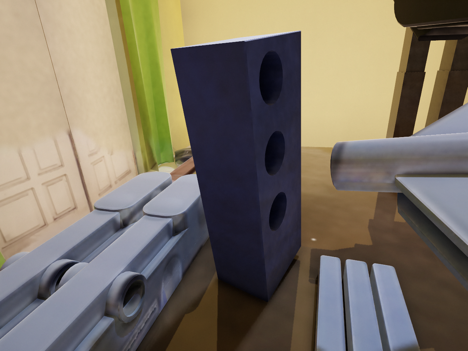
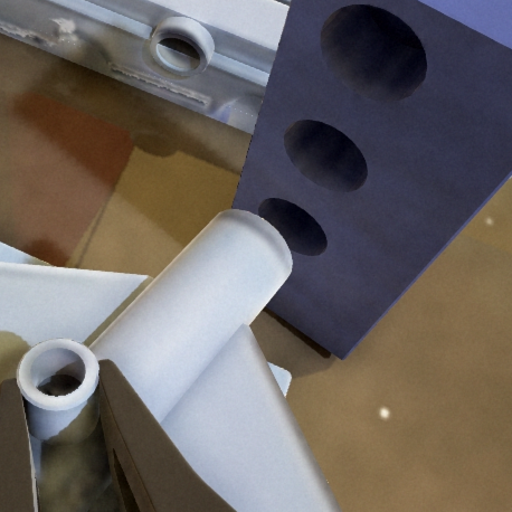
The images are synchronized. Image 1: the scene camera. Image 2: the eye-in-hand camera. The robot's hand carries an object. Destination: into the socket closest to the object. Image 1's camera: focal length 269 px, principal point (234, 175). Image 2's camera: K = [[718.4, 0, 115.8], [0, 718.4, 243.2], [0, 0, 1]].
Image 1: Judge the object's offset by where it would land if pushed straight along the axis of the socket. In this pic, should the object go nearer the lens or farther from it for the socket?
Nearer

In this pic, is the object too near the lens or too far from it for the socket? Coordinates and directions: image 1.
Too far

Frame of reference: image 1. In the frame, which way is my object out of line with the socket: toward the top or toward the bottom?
bottom

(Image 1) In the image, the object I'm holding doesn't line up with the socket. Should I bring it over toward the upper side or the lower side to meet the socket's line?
upper

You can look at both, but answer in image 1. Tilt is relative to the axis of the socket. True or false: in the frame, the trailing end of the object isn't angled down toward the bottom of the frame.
True

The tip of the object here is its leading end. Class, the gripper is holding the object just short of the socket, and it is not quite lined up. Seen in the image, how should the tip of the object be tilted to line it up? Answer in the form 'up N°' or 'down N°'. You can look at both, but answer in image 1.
up 10°

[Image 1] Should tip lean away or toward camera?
toward

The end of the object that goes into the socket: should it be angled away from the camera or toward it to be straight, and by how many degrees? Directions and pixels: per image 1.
Toward the camera, 5°

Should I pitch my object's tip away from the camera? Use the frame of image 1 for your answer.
No.
